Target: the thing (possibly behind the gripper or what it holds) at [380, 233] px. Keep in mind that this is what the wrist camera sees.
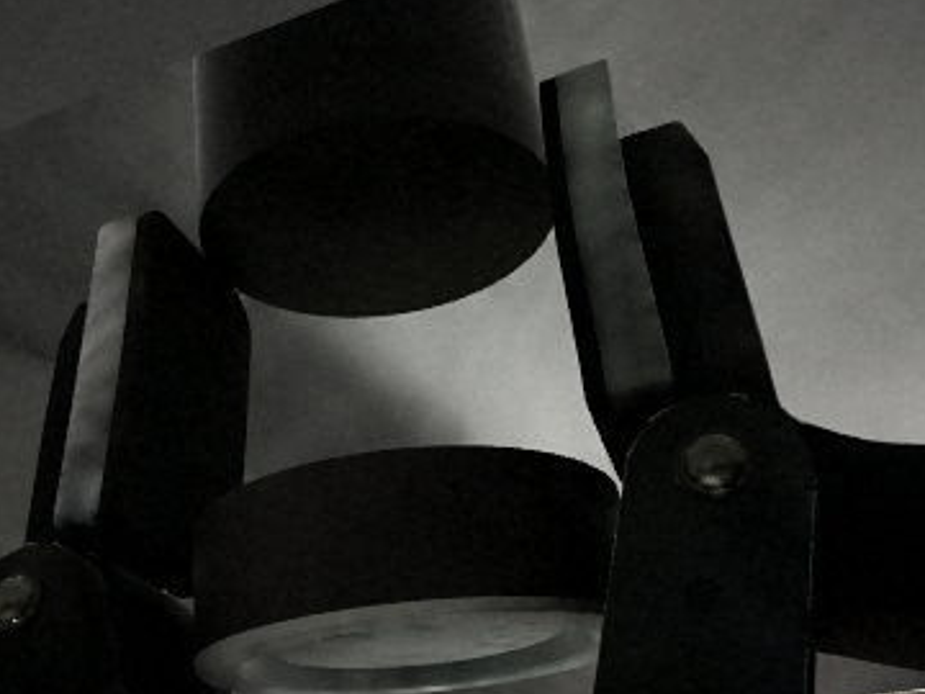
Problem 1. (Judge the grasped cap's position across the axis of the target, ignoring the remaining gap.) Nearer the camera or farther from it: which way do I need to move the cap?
Farther from it.
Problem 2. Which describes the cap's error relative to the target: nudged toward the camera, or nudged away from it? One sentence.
It's nudged toward the camera.
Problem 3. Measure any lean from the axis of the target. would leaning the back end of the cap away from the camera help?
yes
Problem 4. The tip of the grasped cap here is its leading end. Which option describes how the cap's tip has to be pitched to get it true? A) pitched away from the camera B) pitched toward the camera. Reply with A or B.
B
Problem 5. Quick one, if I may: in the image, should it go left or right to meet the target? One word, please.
right
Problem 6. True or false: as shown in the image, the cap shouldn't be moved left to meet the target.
True
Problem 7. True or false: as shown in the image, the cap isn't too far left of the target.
False
